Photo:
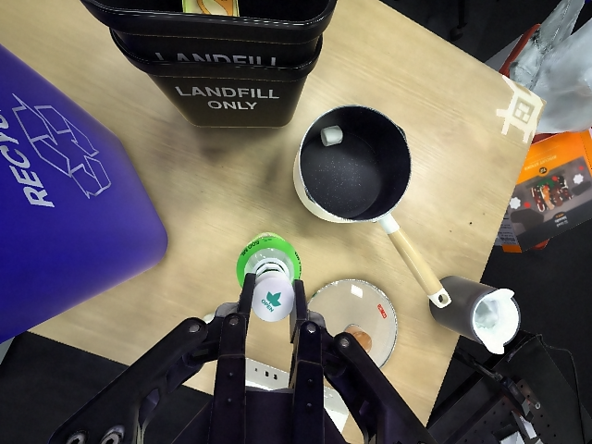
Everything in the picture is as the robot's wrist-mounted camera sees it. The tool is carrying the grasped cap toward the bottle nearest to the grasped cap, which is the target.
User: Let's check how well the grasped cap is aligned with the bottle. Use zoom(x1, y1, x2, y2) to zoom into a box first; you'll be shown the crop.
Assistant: zoom(220, 240, 320, 340)
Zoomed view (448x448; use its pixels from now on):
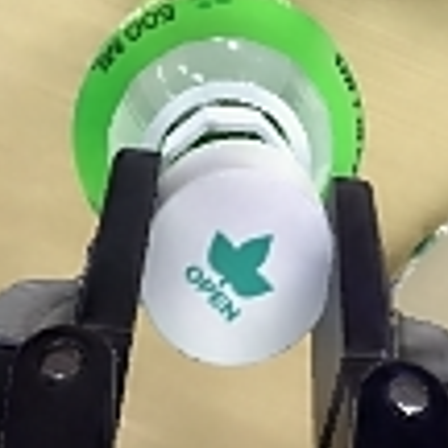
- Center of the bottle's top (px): (227, 190)
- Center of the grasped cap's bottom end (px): (234, 227)
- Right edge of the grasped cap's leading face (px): (323, 224)
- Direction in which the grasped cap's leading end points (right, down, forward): [-0.13, 0.02, 0.99]
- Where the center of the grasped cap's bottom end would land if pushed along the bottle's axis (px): (233, 223)
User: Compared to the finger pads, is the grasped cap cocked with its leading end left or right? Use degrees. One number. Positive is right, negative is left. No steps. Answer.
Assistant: 0
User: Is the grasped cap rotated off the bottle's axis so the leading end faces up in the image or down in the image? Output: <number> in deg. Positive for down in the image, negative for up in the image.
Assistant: 0
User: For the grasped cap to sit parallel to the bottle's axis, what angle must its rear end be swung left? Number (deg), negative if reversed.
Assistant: 0
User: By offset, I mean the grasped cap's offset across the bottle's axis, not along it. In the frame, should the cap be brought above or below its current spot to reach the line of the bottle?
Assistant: Above
